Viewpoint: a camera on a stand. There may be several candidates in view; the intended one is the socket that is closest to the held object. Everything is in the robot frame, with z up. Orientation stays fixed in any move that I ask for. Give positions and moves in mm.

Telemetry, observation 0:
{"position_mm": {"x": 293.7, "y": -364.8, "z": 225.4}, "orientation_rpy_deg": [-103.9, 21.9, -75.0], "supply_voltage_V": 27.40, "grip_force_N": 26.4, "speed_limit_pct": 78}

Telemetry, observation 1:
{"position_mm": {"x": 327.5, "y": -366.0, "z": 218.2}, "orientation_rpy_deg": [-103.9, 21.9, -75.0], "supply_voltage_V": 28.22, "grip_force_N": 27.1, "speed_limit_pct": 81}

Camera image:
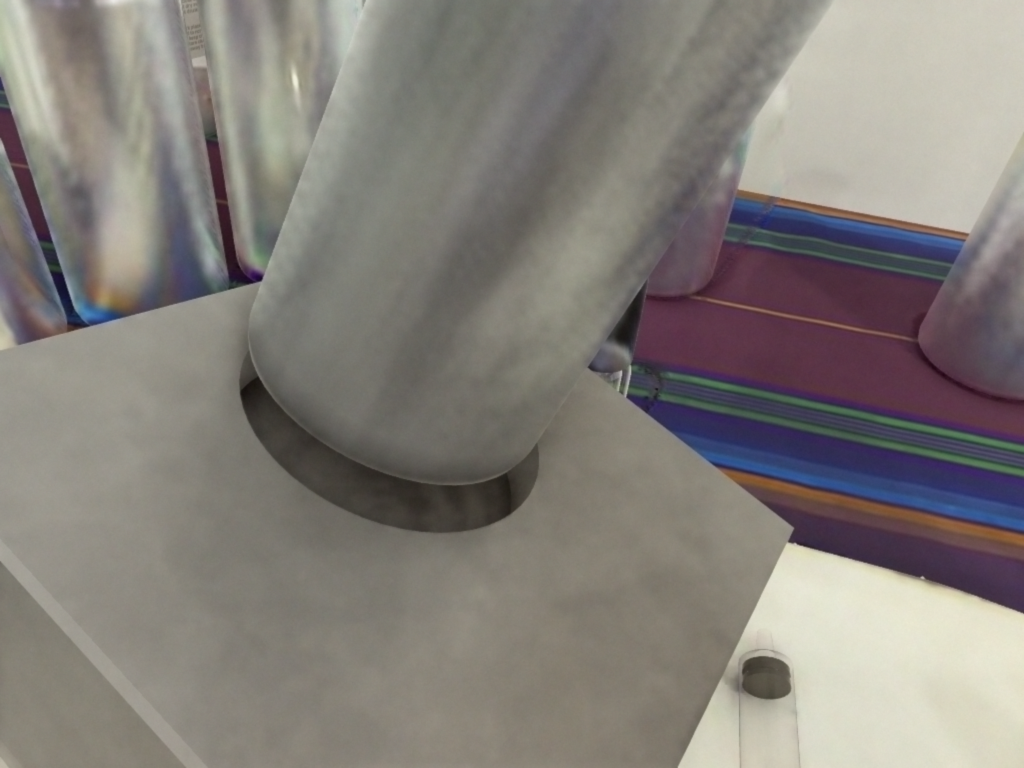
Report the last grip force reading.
27.1 N
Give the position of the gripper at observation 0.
{"x": 293.7, "y": -364.8, "z": 225.4}
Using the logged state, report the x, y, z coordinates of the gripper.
{"x": 327.5, "y": -366.0, "z": 218.2}
